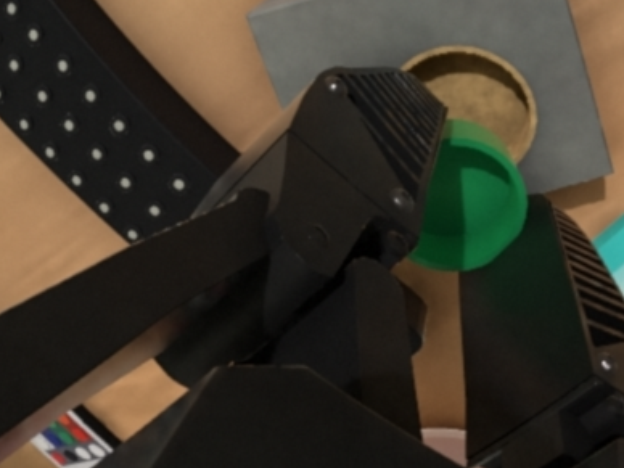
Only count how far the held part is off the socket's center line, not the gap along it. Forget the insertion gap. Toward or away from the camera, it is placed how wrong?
Too far away from the camera

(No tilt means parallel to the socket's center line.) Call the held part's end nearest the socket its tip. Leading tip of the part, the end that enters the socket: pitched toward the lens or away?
Away

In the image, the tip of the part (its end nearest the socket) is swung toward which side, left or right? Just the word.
left

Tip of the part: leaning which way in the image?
Left

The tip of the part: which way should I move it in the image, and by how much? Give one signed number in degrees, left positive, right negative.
-6.5°
